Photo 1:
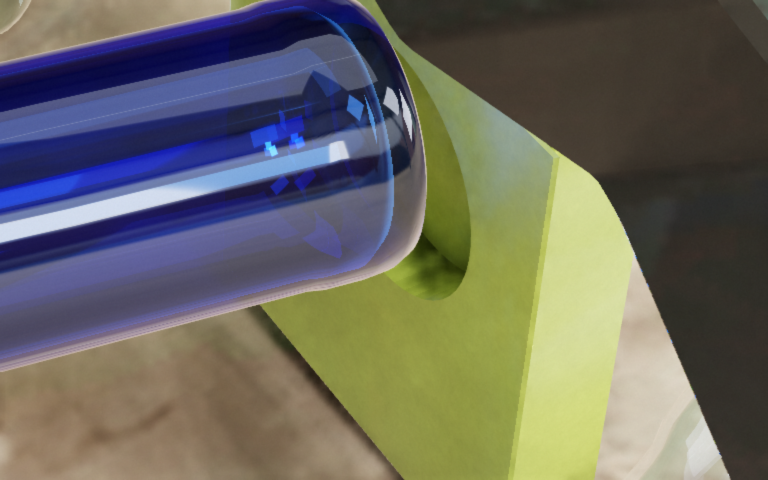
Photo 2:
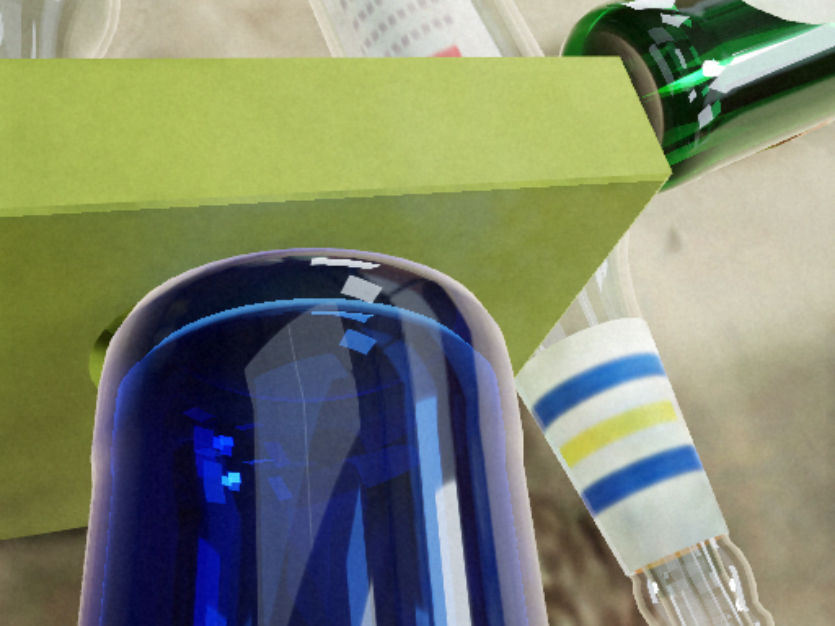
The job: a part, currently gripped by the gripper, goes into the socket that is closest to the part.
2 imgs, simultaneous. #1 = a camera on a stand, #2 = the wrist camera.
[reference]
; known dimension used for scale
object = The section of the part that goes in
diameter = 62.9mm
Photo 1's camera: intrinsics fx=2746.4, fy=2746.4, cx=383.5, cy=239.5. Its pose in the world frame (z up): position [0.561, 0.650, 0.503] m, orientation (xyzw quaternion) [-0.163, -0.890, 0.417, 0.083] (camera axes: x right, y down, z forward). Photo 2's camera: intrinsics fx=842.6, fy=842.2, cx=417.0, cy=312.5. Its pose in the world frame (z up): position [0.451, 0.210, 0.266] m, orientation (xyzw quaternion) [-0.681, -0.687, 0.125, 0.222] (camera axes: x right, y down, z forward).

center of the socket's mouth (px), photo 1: [387, 162]
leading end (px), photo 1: [377, 123]
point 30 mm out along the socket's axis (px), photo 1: [271, 208]
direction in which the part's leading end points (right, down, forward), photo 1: [0.91, -0.24, 0.34]
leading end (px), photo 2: [310, 336]
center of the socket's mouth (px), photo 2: [282, 352]
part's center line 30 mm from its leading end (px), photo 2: [316, 519]
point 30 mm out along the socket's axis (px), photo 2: [311, 514]
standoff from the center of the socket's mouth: 5.5 mm
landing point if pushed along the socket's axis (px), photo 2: [305, 307]
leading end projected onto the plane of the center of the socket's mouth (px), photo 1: [398, 115]

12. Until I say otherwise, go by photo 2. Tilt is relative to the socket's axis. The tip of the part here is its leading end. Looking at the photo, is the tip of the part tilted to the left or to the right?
To the right.

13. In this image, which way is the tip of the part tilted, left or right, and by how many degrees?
Right, 8 degrees

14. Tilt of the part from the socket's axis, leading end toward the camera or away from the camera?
away

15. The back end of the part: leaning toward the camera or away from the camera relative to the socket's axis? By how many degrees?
toward, 2 degrees

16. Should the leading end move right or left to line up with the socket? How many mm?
left, 5.3 mm

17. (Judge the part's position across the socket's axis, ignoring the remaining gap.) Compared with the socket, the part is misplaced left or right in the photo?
Right

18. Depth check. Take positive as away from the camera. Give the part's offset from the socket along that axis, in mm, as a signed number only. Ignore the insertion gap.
-15.3

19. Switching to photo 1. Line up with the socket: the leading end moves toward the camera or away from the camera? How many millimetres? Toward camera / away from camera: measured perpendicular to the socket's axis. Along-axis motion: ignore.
away, 13.6 mm

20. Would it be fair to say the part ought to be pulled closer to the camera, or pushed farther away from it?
pushed
